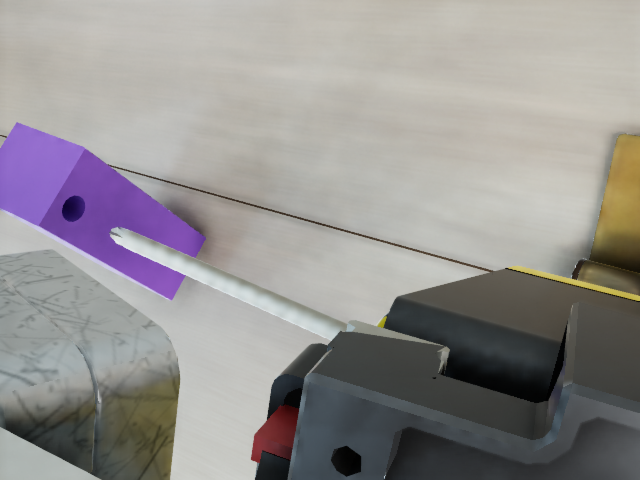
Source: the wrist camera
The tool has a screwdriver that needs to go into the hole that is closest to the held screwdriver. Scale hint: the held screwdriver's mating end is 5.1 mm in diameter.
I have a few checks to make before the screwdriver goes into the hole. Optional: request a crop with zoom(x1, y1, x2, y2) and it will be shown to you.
zoom(30, 160, 180, 310)
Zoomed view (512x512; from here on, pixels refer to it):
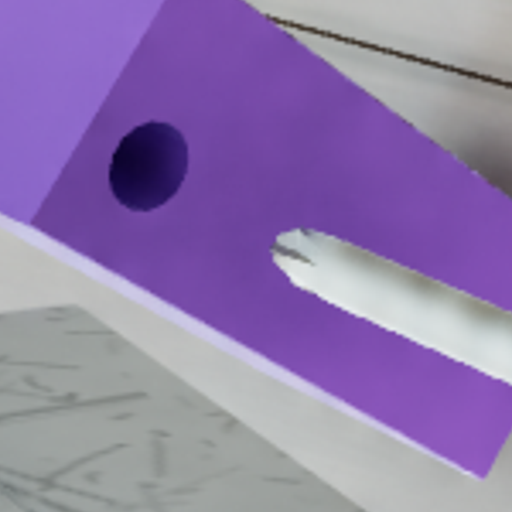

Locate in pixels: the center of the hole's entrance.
(149, 166)

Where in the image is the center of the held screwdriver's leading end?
(277, 245)

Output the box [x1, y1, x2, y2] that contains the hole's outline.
[108, 121, 189, 211]

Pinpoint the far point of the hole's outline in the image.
(183, 181)

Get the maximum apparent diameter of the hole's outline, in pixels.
94 px

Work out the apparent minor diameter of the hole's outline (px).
74 px

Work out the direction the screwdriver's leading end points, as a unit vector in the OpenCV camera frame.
[-0.81, -0.30, 0.51]

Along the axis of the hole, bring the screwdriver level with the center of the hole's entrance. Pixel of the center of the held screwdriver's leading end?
(157, 191)

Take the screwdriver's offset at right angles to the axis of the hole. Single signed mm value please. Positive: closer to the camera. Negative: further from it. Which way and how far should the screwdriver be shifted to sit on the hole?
2.0

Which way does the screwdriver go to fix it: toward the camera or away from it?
Toward the camera, 2.0 mm.
